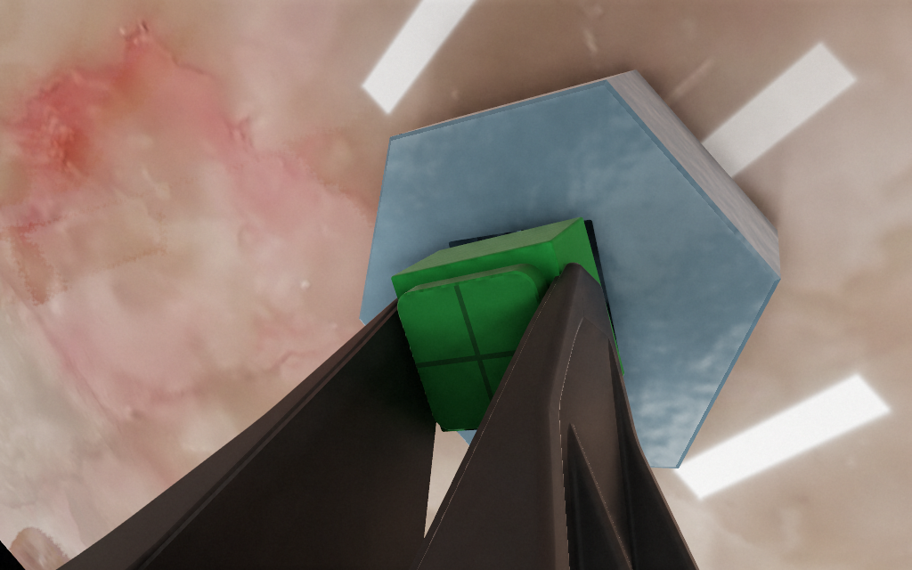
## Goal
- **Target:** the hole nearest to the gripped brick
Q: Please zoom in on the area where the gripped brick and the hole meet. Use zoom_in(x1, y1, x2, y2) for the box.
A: zoom_in(350, 110, 710, 470)
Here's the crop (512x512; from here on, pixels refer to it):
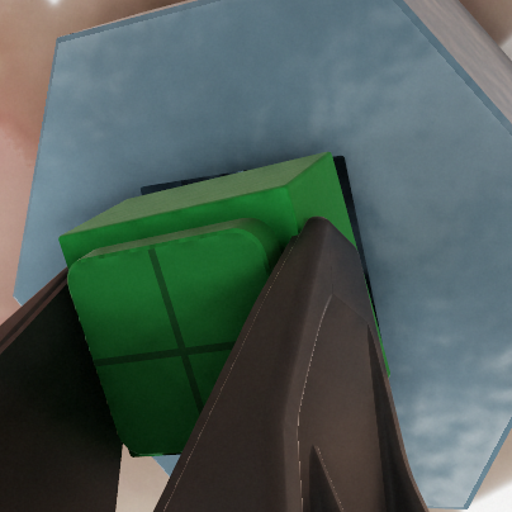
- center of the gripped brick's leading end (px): [252, 283]
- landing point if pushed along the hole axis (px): [273, 258]
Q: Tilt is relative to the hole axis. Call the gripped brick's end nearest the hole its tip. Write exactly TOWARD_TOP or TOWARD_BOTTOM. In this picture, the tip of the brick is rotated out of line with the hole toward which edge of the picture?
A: TOWARD_BOTTOM
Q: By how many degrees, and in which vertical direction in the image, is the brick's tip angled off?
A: 3° down
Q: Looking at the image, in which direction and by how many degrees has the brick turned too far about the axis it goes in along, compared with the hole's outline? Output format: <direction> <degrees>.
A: counterclockwise 4
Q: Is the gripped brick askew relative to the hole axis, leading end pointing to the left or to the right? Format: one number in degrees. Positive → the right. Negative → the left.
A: 1
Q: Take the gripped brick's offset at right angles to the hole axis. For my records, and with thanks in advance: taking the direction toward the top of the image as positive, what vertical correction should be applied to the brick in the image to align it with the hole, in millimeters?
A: -2.9 mm
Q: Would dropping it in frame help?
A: Yes
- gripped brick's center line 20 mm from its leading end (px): [197, 338]
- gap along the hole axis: 0.97 cm
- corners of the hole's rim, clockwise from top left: [139, 186], [344, 154], [387, 366], [190, 373]
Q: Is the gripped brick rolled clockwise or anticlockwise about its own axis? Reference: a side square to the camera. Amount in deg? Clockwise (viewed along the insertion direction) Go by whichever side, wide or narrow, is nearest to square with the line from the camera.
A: clockwise, 32°
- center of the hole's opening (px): [260, 274]
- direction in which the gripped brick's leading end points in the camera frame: [0.44, -0.30, 0.85]
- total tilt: 3°
